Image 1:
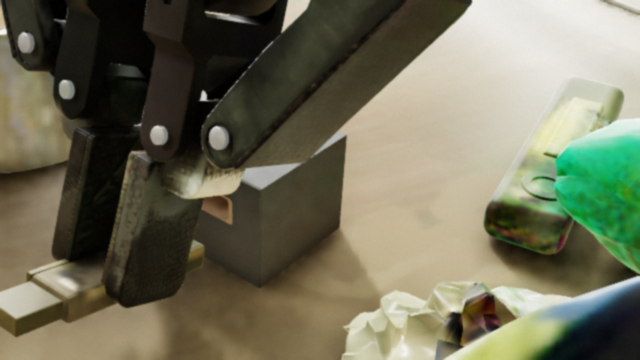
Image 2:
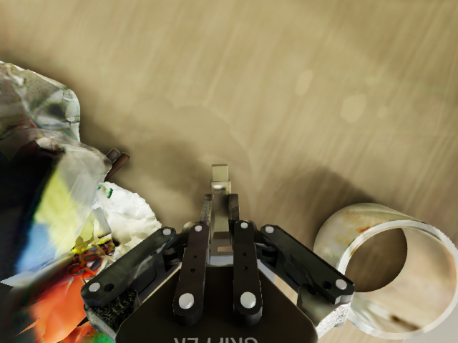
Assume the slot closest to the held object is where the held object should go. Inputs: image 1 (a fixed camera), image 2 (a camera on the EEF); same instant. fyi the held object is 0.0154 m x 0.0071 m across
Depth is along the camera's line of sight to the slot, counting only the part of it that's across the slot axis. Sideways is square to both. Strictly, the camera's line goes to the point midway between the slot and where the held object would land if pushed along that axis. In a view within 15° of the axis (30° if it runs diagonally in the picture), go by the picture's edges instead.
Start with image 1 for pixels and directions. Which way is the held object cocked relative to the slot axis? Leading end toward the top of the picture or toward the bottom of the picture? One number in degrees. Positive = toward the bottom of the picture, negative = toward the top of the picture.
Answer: 10

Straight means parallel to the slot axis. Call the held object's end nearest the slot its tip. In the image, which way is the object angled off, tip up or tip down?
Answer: Tip down

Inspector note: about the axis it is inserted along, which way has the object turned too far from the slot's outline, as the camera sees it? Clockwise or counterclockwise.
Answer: counterclockwise

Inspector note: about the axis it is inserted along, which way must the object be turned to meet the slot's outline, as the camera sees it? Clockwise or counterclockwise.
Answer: clockwise

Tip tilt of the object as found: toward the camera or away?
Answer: As found, the tip is tilted 9° away from the camera.

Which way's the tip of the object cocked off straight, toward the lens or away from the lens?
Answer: Away

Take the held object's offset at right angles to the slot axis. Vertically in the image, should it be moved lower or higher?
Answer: Higher

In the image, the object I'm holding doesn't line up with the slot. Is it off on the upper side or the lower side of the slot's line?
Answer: lower
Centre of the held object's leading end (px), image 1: (184, 245)
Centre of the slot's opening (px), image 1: (207, 199)
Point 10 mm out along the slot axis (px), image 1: (181, 215)
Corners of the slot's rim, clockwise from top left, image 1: (186, 178), (228, 199), (228, 221), (187, 200)
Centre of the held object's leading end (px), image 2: (222, 229)
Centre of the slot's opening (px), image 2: (229, 248)
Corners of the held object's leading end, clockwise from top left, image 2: (213, 228), (231, 227), (232, 231), (213, 232)
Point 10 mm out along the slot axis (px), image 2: (229, 236)
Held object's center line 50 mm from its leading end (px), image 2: (220, 172)
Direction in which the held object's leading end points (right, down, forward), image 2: [0.03, 0.94, 0.33]
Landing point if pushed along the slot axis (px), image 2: (223, 246)
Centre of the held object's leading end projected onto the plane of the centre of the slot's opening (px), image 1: (221, 221)

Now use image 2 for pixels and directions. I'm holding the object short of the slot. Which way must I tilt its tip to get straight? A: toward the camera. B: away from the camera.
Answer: A

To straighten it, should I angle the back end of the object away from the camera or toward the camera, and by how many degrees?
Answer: Away from the camera, 13 degrees
